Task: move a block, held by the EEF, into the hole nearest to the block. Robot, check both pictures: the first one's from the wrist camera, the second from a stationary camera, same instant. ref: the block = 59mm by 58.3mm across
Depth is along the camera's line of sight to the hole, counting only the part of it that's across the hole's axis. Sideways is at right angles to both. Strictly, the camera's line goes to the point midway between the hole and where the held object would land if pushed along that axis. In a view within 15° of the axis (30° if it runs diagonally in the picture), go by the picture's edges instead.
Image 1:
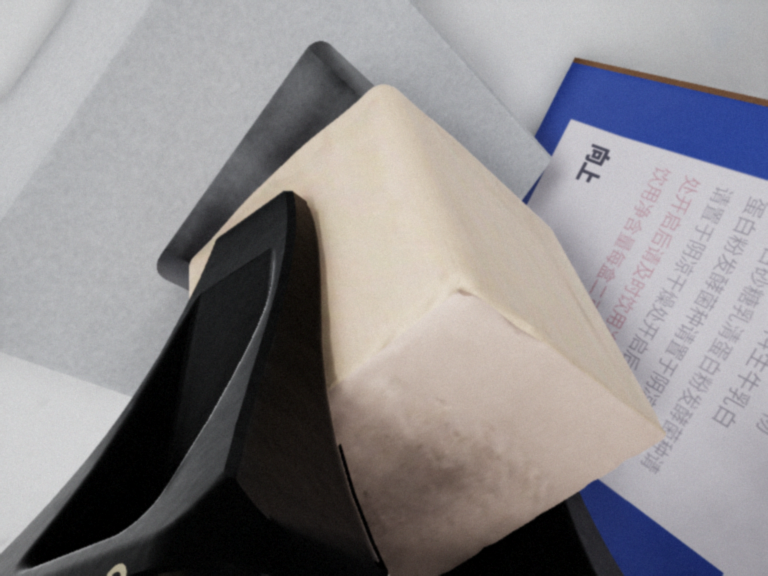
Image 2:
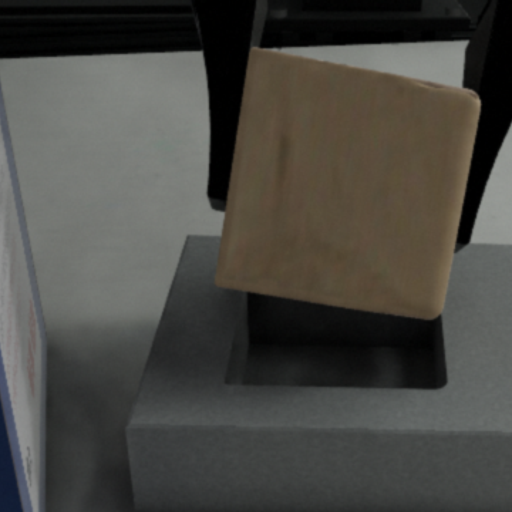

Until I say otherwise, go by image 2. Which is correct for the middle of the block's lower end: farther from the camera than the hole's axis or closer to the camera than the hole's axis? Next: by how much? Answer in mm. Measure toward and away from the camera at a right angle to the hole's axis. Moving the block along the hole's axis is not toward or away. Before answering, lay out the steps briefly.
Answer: Image 2: leading end at [327, 290], hole at [339, 328]
Image 1: leading end at [374, 243], hole at [327, 218]
Let g be the gap along the axis, d the offset away from image 2's camera, and s the offset to the right in image 2
s ≈ -3.5 mm
In image 2 it looks 10.7 mm out along the axis: 0.85 g + 0.53 d = 10.7
In image 1 it looks -2.1 mm across the axis (down is positive): 1.0 d + 0.08 s = -2.1
Solving: g = 13.7 mm, d = -1.8 mm
Answer: 1.8 mm closer
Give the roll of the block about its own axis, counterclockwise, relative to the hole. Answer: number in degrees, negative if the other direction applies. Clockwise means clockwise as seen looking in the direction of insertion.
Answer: 1
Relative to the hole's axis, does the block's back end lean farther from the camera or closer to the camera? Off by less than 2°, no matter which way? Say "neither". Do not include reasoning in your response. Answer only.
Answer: farther
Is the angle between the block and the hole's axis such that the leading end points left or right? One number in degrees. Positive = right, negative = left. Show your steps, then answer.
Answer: Leading end at [327, 290]
50 mm back along its center line: [358, 111]
If it were straight, that would be at [328, 121]
The difference has a component of 29.7 px right
At about 3.79 px/mm, that's 29.7 / 3.79 = 7.8 mm
Its back end leans asin(7.8 / 50) = 9° that way, so its leading end points left
Answer: -9
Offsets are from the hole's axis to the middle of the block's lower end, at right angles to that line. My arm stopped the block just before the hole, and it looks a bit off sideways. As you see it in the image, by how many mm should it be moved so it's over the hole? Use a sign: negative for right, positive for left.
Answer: -3.5 mm
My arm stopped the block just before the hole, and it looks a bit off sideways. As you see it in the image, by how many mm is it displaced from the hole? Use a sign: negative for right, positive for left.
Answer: +3.5 mm
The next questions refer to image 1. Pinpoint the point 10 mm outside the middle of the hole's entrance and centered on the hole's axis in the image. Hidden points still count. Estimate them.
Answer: [350, 236]
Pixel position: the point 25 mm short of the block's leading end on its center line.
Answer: [397, 322]
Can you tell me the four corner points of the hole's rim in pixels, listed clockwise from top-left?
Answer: [317, 32], [471, 176], [335, 362], [148, 271]
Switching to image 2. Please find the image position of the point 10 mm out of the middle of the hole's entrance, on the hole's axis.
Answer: [340, 298]
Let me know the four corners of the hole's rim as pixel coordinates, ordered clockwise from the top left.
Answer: [246, 275], [438, 280], [448, 389], [223, 384]
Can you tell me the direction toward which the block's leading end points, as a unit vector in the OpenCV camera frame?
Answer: [-0.18, 0.97, 0.16]
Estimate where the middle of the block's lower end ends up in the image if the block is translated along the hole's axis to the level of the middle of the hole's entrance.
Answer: [327, 331]
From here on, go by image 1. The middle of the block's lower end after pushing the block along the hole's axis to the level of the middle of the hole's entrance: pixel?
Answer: [342, 218]
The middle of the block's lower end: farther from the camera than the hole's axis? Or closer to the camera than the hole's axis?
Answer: farther
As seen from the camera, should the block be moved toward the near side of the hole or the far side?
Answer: near
